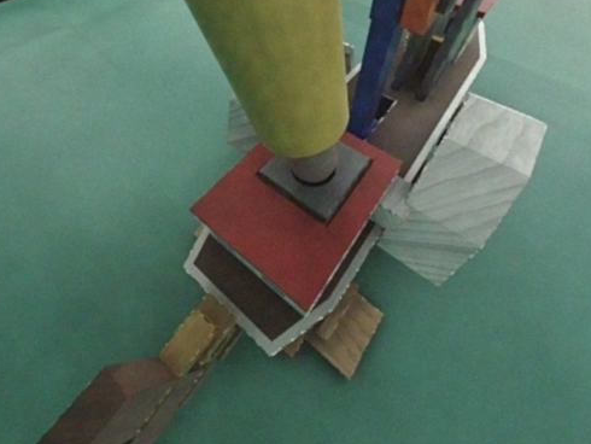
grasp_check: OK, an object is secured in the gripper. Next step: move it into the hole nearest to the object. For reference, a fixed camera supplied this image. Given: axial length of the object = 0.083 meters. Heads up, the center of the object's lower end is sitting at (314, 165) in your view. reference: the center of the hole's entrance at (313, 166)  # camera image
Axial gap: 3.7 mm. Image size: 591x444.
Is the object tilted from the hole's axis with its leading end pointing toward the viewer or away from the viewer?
Away
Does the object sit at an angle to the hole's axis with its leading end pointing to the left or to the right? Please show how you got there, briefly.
Leading end at (314, 165)
30 mm back along its center line: (293, 91)
If it were straight, that would be at (321, 87)
The difference has a component of 27.8 px to the left
At about 4.77 px/mm, that's 27.8 / 4.77 = 5.8 mm
Its tail end leans asin(5.8 / 30) = 11° that way, so its leading end points to the right
So: Right
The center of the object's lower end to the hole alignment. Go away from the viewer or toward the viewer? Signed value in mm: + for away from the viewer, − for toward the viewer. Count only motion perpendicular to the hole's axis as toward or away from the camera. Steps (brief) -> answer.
Leading end at (314, 165), hole at (313, 166)
Gap along the axis ≈ 3.7 mm
Pushed straight in, it lands at (314, 171)
Its miss has a component of 4.9 px toward the viewer
Scale that way ≈ 2.69 px/mm
Offset = 4.9 / 2.69 = 1.8 mm
So: 1.8
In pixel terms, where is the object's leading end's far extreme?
(316, 147)
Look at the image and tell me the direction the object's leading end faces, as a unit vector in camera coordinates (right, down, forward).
[0.22, 0.54, 0.81]
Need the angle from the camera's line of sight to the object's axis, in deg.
33
